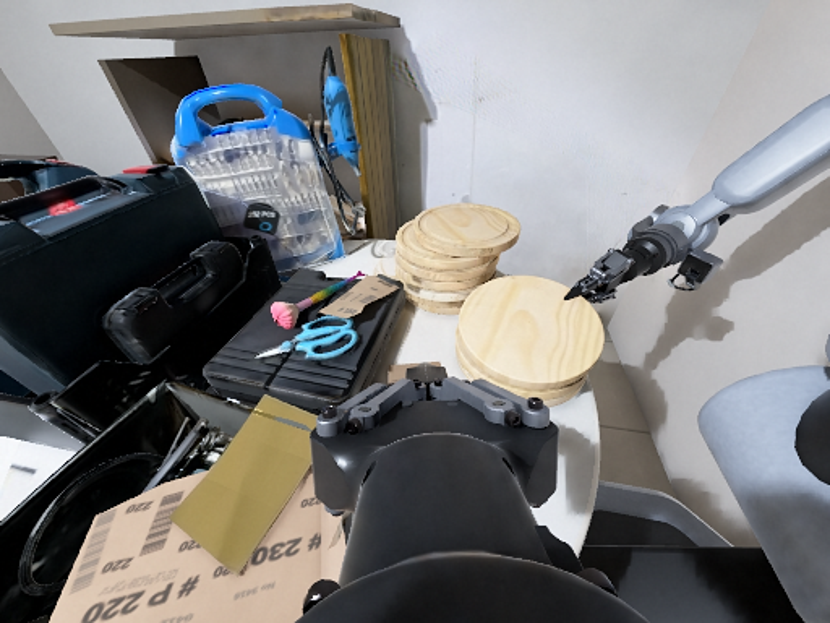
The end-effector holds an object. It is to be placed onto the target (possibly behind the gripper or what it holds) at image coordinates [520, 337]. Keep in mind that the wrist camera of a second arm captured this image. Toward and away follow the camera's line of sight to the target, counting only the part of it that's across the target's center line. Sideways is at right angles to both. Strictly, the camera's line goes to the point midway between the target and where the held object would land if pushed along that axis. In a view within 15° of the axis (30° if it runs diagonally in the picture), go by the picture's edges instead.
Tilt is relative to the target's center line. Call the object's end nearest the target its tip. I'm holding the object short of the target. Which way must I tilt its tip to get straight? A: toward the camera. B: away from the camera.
A
